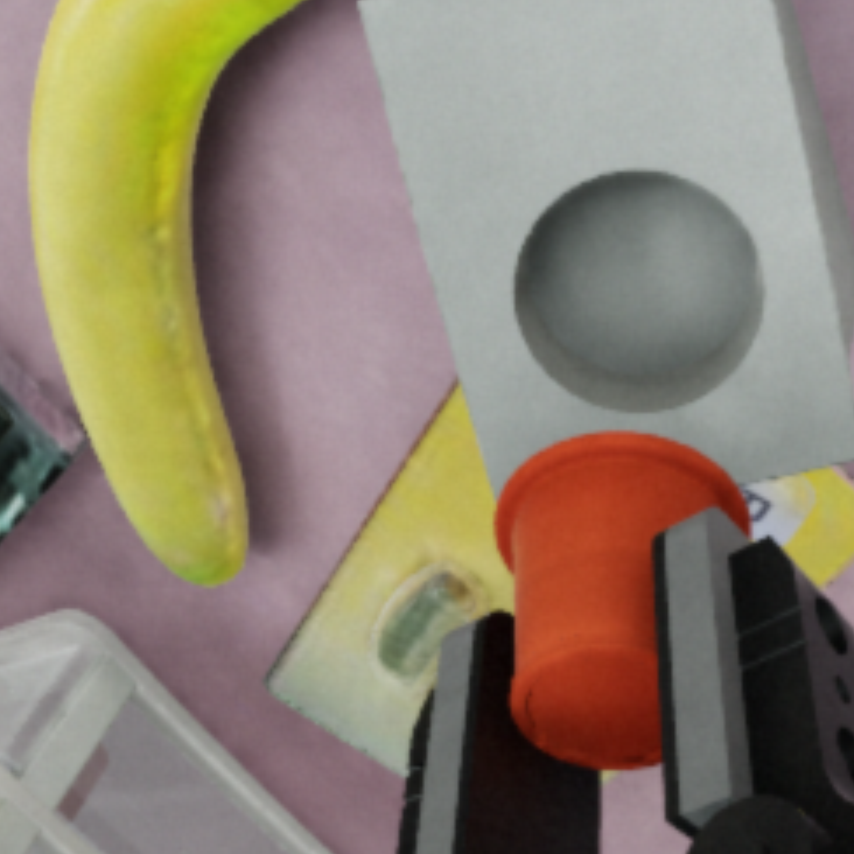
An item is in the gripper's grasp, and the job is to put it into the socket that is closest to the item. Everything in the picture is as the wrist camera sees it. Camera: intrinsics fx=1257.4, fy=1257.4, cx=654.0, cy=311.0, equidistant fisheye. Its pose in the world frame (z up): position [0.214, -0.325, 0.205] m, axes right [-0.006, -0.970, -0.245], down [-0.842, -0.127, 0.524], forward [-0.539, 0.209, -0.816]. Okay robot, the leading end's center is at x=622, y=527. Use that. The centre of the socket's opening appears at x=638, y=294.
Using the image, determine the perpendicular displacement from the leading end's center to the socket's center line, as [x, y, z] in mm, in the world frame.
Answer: [20.8, 0.0, -6.5]
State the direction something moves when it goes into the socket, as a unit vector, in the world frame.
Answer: [-0.29, 0.23, -0.93]
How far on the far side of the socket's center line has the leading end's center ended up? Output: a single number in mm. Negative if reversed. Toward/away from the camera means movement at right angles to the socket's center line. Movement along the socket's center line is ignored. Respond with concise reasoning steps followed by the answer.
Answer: Leading end at x=622, y=527, socket at x=638, y=294
Gap along the axis ≈ 27.8 mm
Pushed straight in, it lands at x=629, y=442
Its miss has a component of 148.6 px further from the camera
Scale that way ≈ 6.83 px/mm
Offset = 148.6 / 6.83 = 21.8 mm
=> 21.8
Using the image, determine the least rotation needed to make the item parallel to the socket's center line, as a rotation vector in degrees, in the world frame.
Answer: [1, 18, 4]
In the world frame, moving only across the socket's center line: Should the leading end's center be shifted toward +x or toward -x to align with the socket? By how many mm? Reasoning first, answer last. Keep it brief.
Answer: Move to the right ≈ -0.2 mm, along [-0.08, -0.97, -0.21]
Move further from the camera ≈ -21.8 mm, along [-0.95, 0.01, 0.30]
x: -0.2 × -0.08 + -21.8 × -0.95 = 20.7 mm
=> 20.7 mm +x
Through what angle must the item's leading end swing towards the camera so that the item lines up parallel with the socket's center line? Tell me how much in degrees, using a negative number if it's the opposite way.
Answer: -18
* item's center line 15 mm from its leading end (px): x=617, y=618
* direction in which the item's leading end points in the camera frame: [0.02, -0.56, 0.83]
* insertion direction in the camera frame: [0.01, -0.27, 0.96]
